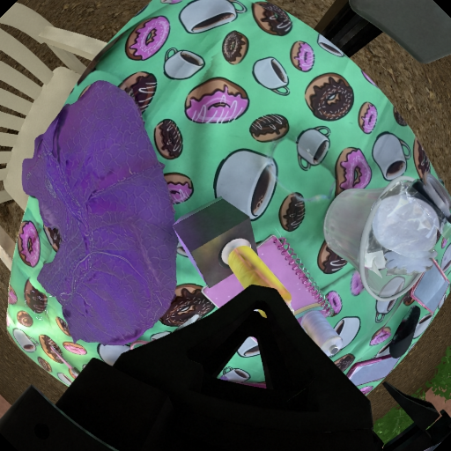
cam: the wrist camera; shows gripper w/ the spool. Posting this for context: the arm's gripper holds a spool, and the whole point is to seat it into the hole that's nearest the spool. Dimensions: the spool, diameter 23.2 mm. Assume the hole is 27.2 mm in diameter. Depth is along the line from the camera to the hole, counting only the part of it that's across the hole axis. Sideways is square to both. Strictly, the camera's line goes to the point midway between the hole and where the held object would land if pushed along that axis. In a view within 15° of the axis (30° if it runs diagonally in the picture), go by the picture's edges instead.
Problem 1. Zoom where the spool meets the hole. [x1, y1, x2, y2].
[210, 210, 310, 310]
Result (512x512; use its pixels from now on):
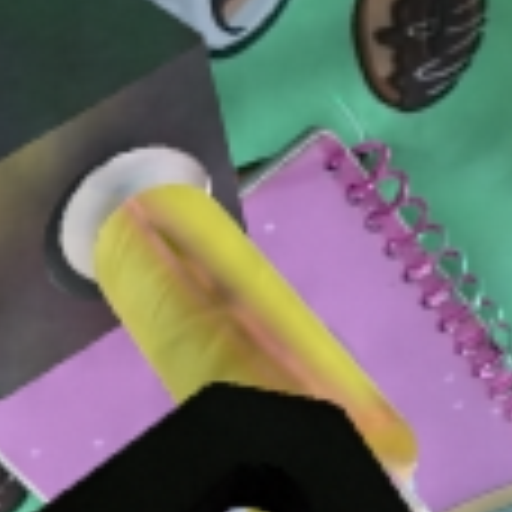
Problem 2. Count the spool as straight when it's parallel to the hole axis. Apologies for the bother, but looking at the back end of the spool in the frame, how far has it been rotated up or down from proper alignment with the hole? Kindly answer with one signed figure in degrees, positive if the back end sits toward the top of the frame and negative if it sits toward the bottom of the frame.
-6.1°
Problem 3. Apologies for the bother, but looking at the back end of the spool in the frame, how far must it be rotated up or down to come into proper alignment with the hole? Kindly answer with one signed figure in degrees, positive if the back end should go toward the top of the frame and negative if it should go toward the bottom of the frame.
+6.1°
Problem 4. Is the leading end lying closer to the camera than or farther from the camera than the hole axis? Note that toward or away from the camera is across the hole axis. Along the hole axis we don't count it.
closer
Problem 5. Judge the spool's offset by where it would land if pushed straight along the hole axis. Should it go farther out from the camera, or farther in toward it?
Farther out from the camera, 5.9 mm.
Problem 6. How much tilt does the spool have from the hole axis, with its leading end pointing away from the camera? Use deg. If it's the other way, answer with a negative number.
+5.7
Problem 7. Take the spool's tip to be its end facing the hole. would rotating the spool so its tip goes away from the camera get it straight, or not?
no
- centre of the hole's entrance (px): [123, 225]
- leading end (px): [135, 215]
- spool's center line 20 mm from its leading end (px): [199, 300]
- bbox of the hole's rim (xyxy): [43, 144, 198, 300]
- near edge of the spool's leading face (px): [90, 169]
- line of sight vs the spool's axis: 42.2°
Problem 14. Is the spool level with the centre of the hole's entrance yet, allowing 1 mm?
no
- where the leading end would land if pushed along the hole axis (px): [114, 194]
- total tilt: 8.3°
